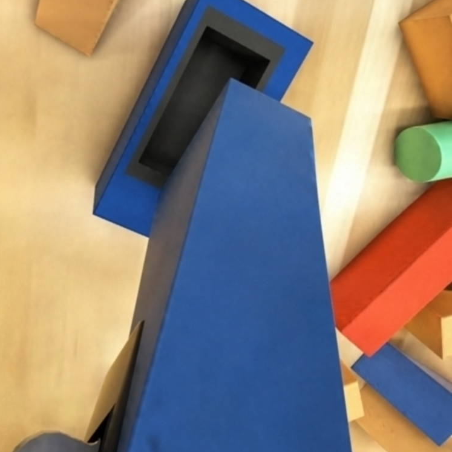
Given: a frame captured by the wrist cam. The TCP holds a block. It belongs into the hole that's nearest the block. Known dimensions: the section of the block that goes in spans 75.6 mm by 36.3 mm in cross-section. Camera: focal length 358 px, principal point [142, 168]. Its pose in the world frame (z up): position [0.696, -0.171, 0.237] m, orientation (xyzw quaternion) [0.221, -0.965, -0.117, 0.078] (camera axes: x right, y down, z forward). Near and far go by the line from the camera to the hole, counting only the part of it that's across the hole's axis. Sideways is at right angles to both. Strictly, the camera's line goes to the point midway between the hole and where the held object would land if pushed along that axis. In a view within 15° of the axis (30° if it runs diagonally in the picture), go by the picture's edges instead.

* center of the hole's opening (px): [203, 112]
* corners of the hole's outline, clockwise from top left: [207, 24], [270, 60], [199, 190], [137, 162]
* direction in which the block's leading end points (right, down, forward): [0.30, -0.57, 0.77]
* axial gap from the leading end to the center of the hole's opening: 27.7 mm
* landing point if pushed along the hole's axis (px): [207, 148]
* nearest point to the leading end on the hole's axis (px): [219, 119]
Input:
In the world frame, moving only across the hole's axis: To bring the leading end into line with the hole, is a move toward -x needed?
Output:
no
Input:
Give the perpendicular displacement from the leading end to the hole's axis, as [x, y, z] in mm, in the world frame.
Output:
[11.8, -16.0, 0.0]
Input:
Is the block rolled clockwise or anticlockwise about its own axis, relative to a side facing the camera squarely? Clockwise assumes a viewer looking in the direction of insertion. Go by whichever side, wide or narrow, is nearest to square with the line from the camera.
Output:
clockwise
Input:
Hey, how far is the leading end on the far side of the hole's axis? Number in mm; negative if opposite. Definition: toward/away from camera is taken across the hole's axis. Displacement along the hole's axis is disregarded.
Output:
12.8
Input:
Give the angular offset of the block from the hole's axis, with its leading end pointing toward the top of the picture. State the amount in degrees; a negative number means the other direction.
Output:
30
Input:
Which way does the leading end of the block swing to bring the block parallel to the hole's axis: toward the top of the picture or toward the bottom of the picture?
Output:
down
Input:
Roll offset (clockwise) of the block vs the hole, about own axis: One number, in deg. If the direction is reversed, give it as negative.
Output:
-2
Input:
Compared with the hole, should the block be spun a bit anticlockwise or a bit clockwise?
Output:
clockwise
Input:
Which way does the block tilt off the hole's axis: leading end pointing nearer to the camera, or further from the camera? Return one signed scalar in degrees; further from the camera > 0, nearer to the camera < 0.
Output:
10
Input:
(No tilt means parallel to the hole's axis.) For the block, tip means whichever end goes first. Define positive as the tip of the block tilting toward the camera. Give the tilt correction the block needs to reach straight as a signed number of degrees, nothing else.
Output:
10
